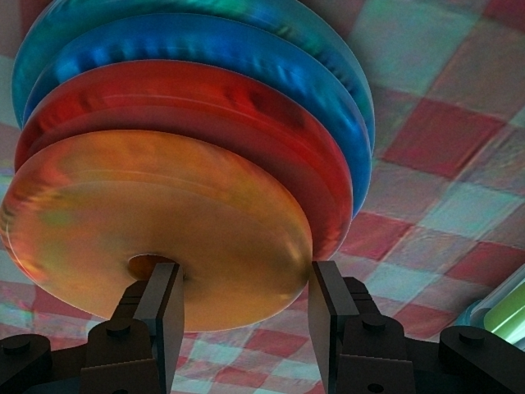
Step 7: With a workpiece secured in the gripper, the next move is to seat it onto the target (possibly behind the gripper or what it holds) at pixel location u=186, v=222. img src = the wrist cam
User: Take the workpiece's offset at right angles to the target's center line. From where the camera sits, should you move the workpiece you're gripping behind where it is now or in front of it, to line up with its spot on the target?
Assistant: In front

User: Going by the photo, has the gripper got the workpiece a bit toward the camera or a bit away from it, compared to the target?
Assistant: A bit away from the camera, 4.3 mm.

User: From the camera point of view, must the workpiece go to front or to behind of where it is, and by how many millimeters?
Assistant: To front, 4.3 mm

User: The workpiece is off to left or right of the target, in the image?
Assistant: Left

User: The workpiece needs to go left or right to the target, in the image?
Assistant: Right

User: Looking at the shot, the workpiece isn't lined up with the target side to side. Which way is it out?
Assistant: Left
